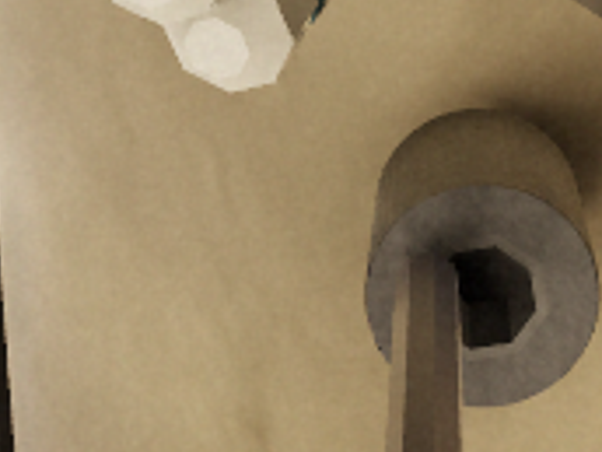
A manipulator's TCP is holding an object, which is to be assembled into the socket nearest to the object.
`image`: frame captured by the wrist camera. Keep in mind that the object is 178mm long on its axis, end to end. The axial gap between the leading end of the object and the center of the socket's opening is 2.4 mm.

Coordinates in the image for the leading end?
[427, 279]

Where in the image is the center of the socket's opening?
[482, 298]

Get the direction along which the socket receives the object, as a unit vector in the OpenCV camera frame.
[0.00, -0.24, 0.97]

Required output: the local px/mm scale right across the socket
8.8

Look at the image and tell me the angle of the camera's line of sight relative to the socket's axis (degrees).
17 degrees

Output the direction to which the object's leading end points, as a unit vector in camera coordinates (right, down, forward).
[0.00, -0.23, 0.97]

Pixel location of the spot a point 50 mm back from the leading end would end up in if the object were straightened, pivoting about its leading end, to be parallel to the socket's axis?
[423, 440]

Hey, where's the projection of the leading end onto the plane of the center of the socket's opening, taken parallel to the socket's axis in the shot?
[427, 273]

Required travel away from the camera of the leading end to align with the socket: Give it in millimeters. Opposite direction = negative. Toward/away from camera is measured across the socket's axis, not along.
3.0

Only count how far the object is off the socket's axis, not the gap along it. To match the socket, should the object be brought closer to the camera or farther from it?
Farther
